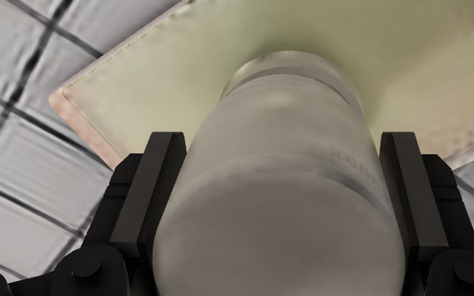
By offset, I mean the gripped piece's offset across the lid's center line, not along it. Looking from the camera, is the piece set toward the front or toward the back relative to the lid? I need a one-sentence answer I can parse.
It is set toward the front.
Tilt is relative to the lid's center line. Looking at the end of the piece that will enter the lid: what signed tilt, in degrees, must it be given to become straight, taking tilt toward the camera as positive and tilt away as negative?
4.9°
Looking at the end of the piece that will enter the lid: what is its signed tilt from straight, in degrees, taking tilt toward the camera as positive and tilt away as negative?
-4.9°
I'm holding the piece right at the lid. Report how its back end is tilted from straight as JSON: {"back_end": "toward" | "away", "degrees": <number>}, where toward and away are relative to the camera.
{"back_end": "toward", "degrees": 4.9}
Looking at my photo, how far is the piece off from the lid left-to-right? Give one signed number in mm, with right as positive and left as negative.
-2 mm
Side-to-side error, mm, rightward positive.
-2 mm
